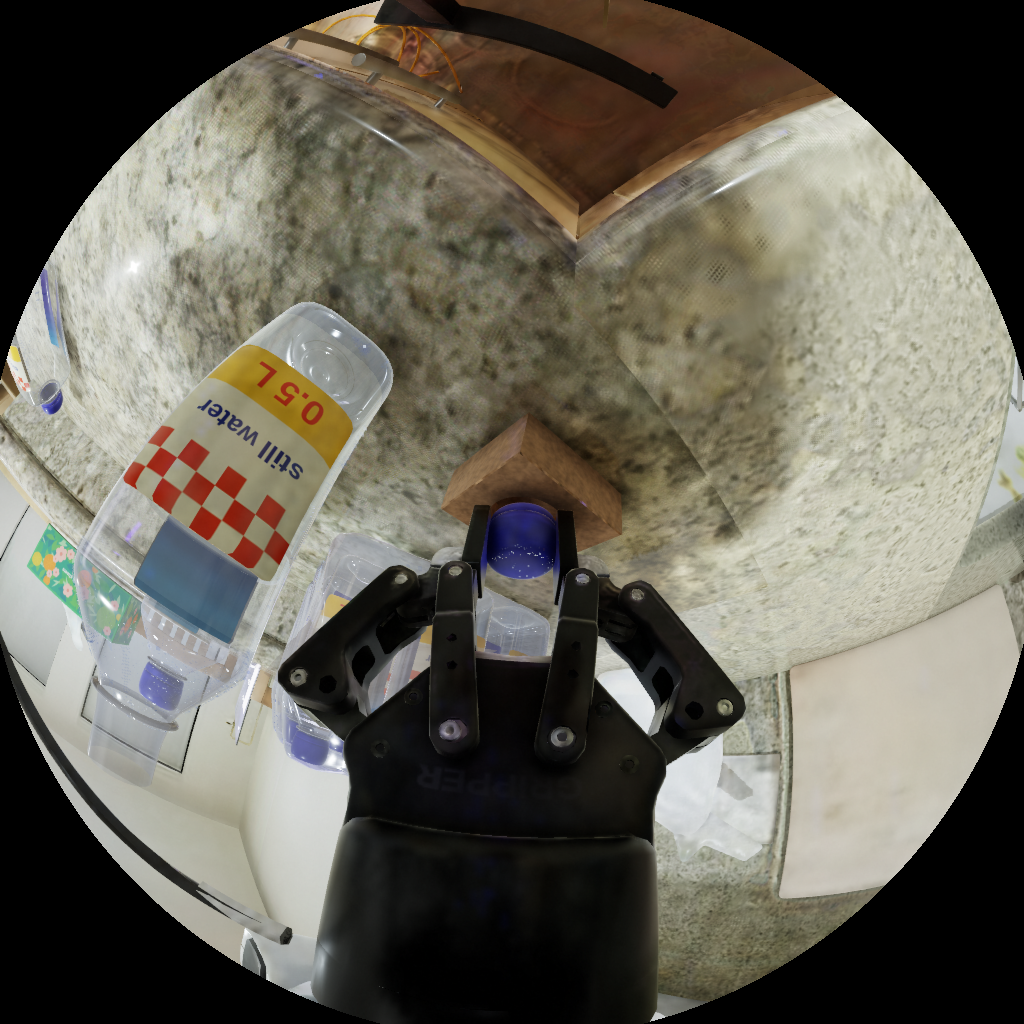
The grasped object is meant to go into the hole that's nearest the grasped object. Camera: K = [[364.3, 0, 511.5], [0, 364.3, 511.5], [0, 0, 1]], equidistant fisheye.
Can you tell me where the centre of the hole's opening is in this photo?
[525, 522]
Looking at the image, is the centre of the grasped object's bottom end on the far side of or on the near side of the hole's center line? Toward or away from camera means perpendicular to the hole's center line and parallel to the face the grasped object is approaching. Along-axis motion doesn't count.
Near side
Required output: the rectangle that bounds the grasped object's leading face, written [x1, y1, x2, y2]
[491, 500, 555, 539]
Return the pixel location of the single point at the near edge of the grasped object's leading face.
[526, 500]
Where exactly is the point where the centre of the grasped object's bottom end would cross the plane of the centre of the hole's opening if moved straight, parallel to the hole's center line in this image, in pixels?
[524, 513]
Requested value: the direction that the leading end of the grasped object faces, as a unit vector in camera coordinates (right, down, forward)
[0.07, -0.78, 0.62]
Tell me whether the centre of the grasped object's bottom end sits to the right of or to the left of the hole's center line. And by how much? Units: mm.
Left, 1.2 mm
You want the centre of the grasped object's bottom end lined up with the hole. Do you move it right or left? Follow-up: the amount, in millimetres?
Right, 1.2 mm
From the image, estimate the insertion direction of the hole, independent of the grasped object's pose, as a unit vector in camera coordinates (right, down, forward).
[0.16, -0.78, 0.60]
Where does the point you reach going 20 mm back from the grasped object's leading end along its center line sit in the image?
[520, 559]
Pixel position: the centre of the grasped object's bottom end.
[523, 521]
